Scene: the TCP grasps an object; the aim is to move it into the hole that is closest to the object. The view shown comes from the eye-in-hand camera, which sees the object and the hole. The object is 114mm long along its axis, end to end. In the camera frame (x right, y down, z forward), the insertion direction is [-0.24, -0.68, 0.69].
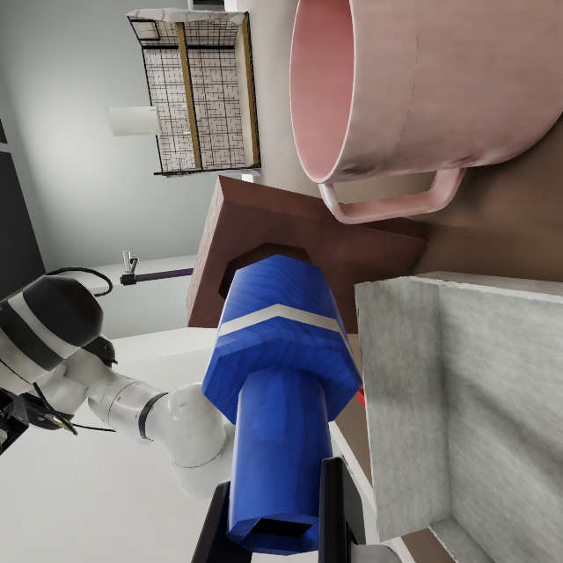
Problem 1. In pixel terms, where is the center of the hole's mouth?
[269, 282]

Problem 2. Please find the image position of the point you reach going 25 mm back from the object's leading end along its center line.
[280, 331]

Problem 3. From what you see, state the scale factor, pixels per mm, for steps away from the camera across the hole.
1.1

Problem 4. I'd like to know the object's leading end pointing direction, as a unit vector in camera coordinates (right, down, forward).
[-0.02, -0.59, 0.81]

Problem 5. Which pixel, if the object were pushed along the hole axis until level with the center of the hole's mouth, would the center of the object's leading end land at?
[269, 268]

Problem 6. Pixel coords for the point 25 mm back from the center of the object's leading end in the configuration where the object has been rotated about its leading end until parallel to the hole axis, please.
[290, 334]

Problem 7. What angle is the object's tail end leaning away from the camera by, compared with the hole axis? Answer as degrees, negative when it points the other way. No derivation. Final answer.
-11

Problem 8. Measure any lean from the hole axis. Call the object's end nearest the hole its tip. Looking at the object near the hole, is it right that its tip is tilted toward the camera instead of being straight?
No

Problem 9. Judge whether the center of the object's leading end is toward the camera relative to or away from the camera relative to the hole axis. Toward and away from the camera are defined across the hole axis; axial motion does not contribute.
toward
